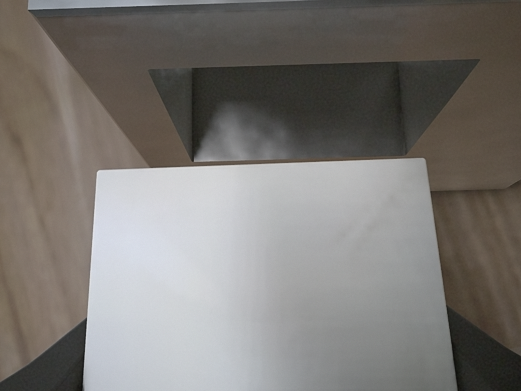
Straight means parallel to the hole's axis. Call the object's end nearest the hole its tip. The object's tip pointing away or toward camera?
away

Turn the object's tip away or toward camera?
toward

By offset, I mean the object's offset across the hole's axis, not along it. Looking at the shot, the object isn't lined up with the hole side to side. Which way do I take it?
Right

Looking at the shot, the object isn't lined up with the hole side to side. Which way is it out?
Left

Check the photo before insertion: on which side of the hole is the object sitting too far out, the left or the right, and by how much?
The left, 9.2 mm
